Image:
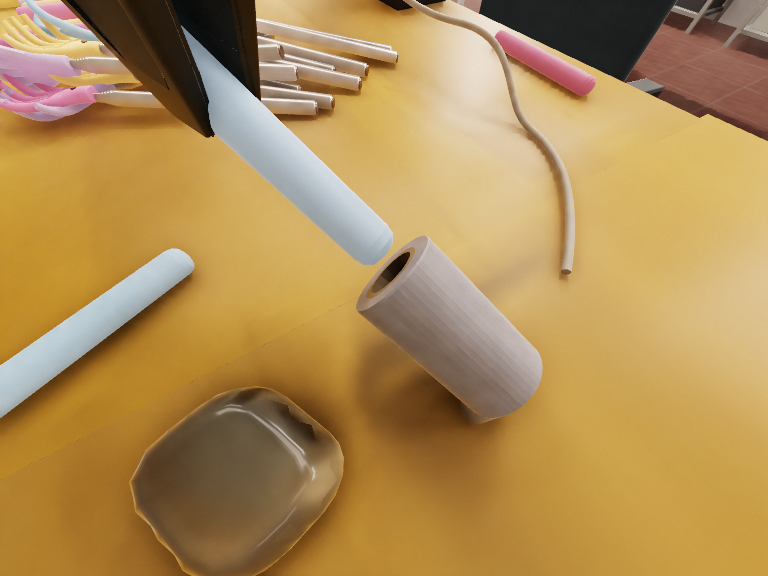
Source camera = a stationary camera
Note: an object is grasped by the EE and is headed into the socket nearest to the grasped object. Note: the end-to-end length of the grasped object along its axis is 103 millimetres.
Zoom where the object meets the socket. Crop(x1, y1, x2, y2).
crop(220, 90, 470, 340)
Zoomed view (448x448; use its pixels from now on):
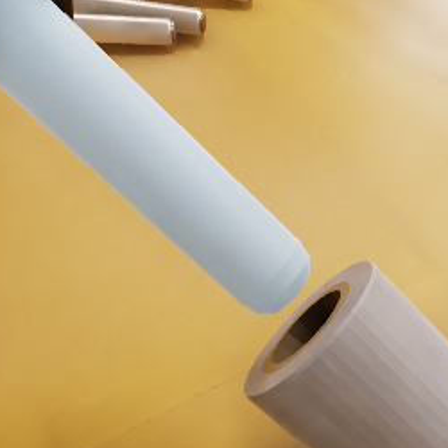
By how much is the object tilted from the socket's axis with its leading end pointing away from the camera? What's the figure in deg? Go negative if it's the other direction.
-2
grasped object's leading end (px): [294, 296]
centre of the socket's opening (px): [304, 326]
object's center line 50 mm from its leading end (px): [29, 49]
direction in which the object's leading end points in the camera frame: [0.73, 0.65, 0.22]
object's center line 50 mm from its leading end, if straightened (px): [27, 38]
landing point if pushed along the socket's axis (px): [314, 315]
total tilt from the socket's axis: 3 degrees
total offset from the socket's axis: 0.002 m
